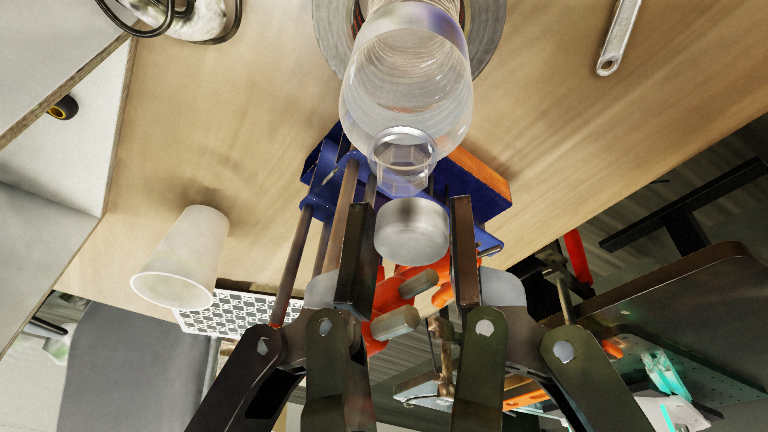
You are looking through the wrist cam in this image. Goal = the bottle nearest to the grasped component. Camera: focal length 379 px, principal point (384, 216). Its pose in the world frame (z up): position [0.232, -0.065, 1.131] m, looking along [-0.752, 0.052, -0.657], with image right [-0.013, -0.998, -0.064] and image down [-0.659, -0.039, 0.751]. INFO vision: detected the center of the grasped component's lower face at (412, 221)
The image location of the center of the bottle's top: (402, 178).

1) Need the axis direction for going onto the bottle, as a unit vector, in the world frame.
[0.00, 0.00, -1.00]
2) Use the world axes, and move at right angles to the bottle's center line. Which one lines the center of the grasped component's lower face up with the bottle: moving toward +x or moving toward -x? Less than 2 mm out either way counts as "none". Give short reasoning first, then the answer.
Move to the right ≈ -4.2 mm, along [0.01, -1.00, 0.00]
Move further from the camera ≈ 0.3 mm, along [-1.00, -0.01, 0.00]
x: -4.2 × 0.01 + 0.3 × -1.0 = -0.3 mm
Answer: none
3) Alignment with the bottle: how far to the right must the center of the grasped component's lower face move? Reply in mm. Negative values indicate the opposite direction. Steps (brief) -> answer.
Leading end at (412, 221), bottle at (402, 178)
Gap along the axis ≈ 22.4 mm
Pushed straight on, it lands at (413, 178)
Its miss has a component of 10.6 px to the right
Scale that way ≈ 2.5 px/mm
Offset = 10.6 / 2.5 = 4.2 mm
Answer: -4.2
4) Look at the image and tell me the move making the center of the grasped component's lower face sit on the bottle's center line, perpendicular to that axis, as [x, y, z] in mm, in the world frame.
[-0.4, 4.2, 0.0]
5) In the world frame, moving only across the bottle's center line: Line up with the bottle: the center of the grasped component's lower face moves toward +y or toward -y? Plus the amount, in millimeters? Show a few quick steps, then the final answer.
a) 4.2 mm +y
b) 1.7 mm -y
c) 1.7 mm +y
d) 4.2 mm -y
Move to the right ≈ -4.2 mm, along [0.01, -1.00, 0.00]
Move further from the camera ≈ 0.3 mm, along [-1.00, -0.01, 0.00]
y: -4.2 × -1.0 + 0.3 × -0.01 = 4.2 mm
Answer: a
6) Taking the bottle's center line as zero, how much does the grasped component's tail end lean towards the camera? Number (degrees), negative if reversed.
-4
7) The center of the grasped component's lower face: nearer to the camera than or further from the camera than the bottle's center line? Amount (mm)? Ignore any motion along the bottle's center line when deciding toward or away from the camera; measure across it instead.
Nearer, 0.3 mm
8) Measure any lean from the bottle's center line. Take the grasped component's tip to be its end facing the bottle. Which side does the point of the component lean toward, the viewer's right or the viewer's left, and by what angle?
The viewer's right, 2°
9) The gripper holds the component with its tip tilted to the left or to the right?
The tip is tilted to the right.
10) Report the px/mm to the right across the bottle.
2.5
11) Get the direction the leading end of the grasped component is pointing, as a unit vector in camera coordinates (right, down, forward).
[0.10, -0.79, 0.60]
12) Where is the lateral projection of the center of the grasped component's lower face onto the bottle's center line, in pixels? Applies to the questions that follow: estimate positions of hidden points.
(400, 221)
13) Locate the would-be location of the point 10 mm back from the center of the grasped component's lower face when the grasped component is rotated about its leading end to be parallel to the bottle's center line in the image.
(412, 243)
